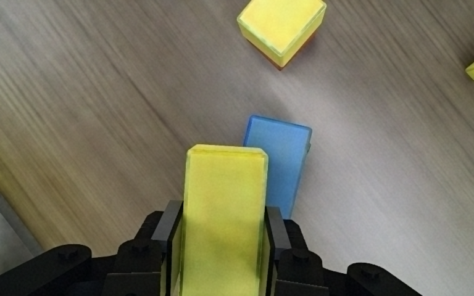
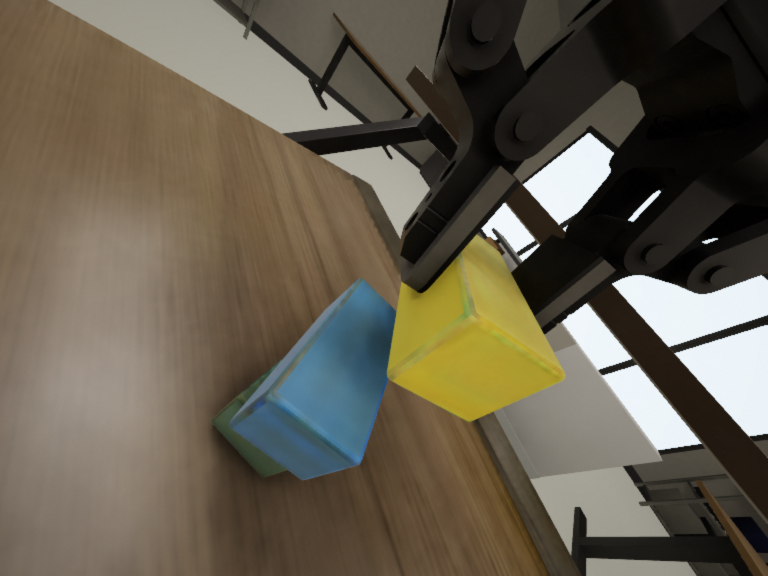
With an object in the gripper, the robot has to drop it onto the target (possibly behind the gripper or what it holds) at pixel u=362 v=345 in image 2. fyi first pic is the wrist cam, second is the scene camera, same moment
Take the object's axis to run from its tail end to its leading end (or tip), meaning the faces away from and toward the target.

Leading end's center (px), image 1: [224, 216]
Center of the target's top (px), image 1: [265, 184]
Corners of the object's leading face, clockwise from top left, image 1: [194, 143], [263, 148], [252, 288], [185, 284]
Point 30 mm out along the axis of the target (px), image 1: [261, 195]
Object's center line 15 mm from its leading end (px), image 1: [223, 226]
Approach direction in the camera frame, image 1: [0.13, -0.04, 0.99]
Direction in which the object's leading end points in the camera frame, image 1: [-0.01, -0.07, 1.00]
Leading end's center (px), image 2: [428, 323]
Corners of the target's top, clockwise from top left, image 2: [361, 275], [408, 321], [364, 468], [268, 393]
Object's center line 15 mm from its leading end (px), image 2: [458, 298]
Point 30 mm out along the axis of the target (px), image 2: [430, 298]
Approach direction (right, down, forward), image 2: [-0.66, 0.54, 0.52]
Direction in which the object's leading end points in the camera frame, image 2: [-0.55, 0.63, 0.54]
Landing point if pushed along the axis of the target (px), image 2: [400, 341]
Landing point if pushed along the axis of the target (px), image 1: [229, 209]
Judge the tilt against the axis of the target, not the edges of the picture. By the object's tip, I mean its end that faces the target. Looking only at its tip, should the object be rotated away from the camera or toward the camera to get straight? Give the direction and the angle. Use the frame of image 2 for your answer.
Toward the camera, 4°
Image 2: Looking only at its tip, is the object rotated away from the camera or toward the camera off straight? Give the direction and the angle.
Away from the camera, 4°
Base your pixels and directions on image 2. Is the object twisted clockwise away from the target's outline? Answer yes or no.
No
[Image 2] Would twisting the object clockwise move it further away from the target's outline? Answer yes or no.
No
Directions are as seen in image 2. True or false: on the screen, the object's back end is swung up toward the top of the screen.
True
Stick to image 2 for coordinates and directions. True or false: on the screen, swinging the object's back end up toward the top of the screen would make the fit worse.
True
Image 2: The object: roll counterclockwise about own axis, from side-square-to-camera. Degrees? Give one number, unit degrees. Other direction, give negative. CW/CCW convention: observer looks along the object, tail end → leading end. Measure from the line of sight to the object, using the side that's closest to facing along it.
31
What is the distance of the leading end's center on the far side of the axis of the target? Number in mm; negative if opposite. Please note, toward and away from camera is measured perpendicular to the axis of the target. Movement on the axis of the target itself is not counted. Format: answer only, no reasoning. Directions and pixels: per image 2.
20
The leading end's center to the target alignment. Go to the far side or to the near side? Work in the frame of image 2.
Near side
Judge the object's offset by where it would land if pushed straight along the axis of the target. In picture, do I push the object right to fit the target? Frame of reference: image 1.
Yes
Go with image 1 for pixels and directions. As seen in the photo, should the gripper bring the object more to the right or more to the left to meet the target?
It should bring it more to the right.
